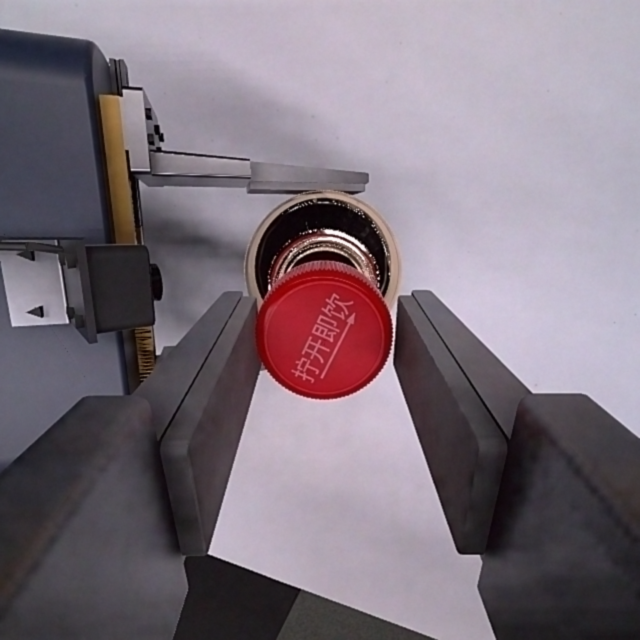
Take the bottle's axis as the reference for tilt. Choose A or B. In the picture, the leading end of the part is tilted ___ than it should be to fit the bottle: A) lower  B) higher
B

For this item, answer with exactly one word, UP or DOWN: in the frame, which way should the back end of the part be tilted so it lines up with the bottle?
UP

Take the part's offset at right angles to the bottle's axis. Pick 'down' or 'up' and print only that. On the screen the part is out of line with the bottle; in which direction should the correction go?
up

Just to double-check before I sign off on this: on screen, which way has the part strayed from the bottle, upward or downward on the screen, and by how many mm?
Downward, 6 mm
